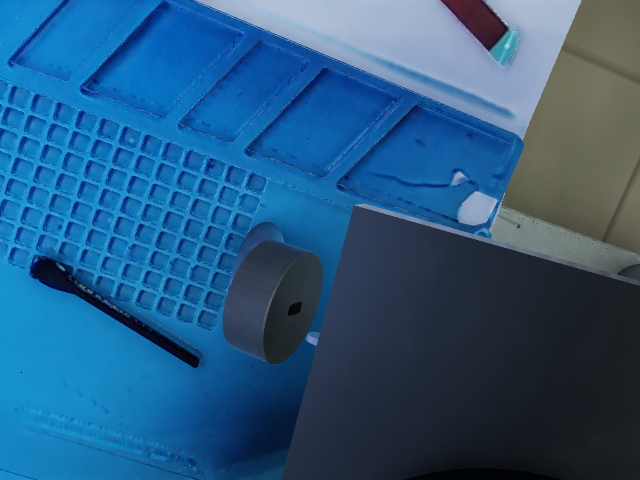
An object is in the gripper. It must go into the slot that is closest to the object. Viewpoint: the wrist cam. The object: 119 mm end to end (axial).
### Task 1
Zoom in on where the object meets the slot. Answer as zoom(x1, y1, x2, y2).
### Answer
zoom(230, 280, 340, 390)
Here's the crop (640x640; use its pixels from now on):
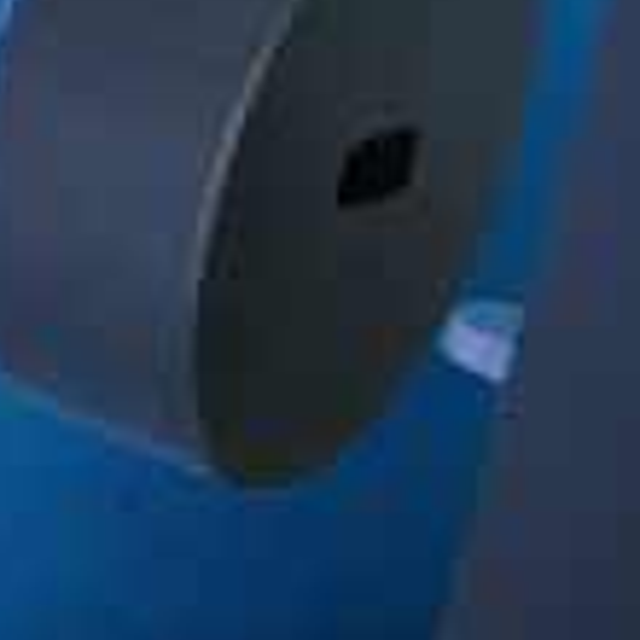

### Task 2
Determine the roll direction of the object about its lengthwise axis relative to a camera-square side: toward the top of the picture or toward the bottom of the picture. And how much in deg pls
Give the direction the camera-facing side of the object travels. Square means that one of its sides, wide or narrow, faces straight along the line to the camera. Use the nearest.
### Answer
down, 18 deg

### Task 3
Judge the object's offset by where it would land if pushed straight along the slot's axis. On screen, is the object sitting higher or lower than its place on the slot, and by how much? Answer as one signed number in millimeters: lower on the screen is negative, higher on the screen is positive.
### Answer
-6 mm

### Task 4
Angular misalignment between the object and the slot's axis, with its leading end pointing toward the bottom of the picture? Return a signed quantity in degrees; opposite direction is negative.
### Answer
1

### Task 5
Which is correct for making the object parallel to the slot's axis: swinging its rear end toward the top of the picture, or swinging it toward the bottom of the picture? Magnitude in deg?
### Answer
down, 1 deg

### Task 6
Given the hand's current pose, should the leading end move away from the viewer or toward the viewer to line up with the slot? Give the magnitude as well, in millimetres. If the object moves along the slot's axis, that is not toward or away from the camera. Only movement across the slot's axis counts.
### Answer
away, 8 mm

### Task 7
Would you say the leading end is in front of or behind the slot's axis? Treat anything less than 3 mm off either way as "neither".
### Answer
in front

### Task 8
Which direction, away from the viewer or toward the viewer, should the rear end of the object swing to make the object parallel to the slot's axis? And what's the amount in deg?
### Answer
toward, 1 deg

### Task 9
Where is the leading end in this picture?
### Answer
(457, 323)

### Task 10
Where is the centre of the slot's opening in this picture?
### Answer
(378, 167)

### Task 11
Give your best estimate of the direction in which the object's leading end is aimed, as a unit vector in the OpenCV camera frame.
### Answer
[-0.89, -0.28, 0.37]

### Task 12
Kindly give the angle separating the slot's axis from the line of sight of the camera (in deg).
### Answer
67 deg

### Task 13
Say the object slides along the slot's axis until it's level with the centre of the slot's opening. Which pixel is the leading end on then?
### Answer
(281, 252)
